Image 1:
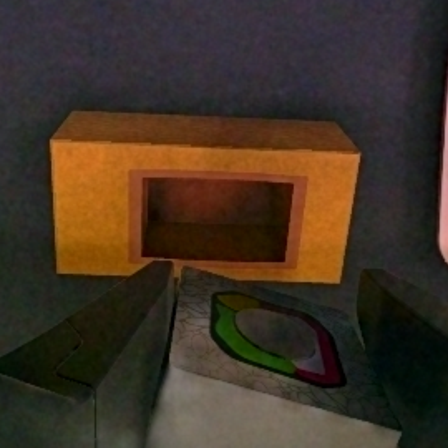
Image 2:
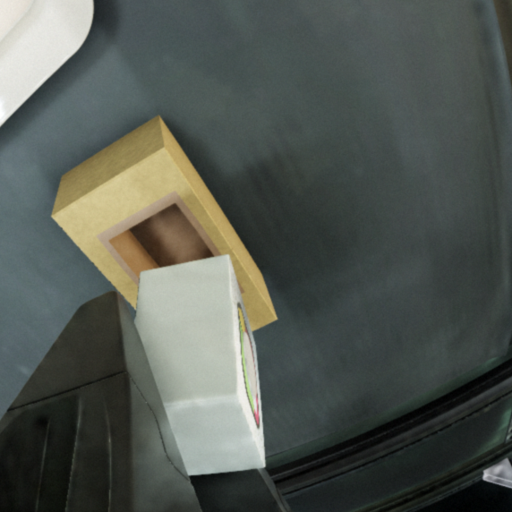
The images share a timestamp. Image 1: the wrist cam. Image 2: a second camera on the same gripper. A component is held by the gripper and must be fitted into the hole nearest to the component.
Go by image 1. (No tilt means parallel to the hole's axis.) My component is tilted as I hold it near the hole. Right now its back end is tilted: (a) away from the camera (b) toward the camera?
b

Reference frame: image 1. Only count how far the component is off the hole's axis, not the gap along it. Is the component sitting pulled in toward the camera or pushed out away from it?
Pushed out away from the camera, 10.5 mm.

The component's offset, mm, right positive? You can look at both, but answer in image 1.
5.3 mm

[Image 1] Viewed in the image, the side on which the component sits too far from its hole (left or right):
Right

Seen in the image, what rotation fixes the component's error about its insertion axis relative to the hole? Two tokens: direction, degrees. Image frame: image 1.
anticlockwise 14

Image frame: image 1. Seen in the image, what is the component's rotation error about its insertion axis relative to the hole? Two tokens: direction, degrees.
clockwise 14

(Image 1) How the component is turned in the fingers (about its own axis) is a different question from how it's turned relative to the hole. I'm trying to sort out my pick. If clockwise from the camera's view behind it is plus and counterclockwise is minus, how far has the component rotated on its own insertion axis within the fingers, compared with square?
15°

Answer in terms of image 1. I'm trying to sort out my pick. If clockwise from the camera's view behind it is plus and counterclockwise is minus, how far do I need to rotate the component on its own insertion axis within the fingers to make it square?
-15°

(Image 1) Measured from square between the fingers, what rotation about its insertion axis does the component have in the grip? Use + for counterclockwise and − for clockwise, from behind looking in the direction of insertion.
-15°
